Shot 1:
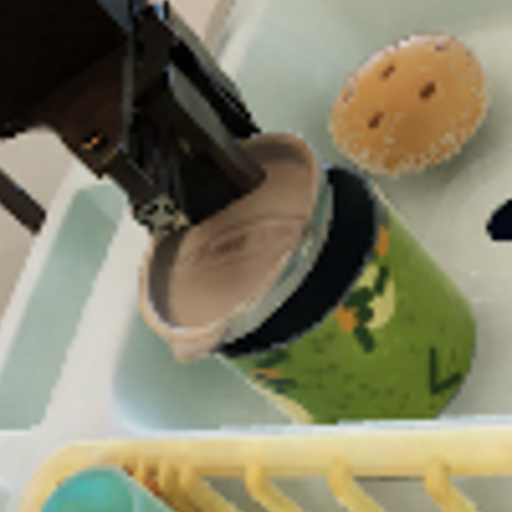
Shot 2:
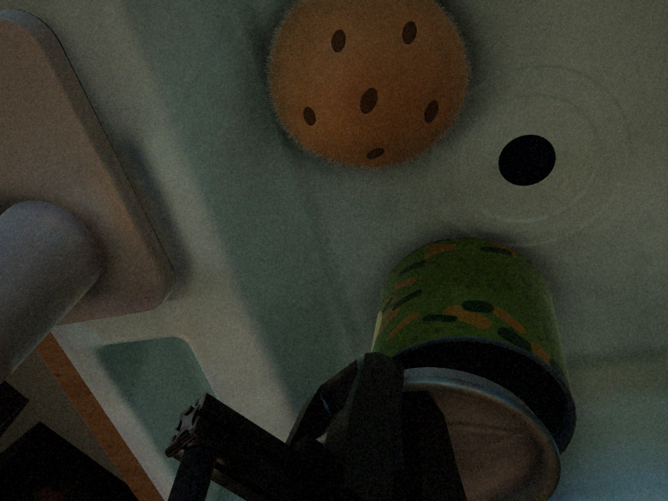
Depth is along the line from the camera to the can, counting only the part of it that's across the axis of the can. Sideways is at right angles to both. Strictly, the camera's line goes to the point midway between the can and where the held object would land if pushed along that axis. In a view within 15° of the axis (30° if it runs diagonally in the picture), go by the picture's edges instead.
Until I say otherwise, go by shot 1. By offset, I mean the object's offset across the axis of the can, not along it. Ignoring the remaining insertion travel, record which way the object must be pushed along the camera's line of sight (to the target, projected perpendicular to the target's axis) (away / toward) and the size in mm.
Toward, 4.9 mm

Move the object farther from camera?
No

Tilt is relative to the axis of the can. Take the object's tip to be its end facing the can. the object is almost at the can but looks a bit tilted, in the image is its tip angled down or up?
its tip is angled up.

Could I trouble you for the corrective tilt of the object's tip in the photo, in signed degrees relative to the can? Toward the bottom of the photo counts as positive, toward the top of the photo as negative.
+3°

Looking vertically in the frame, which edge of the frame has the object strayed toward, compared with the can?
The bottom edge
